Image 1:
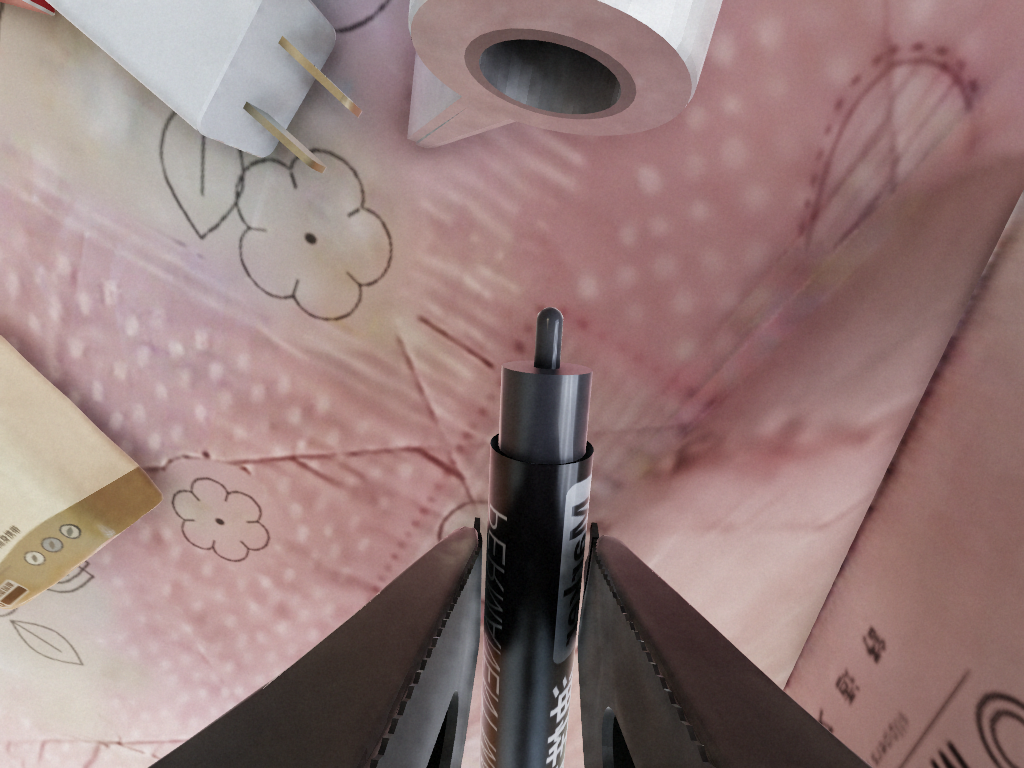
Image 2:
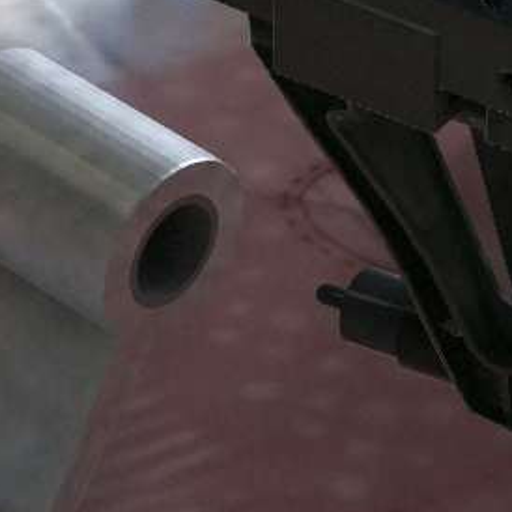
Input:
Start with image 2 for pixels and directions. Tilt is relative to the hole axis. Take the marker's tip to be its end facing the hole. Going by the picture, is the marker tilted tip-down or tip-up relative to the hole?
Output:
tip-down
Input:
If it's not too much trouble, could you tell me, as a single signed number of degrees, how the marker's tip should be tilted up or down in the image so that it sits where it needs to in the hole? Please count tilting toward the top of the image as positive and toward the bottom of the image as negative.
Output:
+11°
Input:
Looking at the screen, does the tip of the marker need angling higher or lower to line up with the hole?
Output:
Higher
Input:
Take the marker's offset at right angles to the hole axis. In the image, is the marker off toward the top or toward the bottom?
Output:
Top
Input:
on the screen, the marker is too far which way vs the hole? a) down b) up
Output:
b
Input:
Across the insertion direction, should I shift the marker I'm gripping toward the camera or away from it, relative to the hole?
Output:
I should shift it toward the camera.
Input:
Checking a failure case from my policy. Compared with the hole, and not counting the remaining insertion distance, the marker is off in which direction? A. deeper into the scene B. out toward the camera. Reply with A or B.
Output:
A
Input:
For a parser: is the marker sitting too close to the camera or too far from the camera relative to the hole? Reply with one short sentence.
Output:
It is too far from the camera.
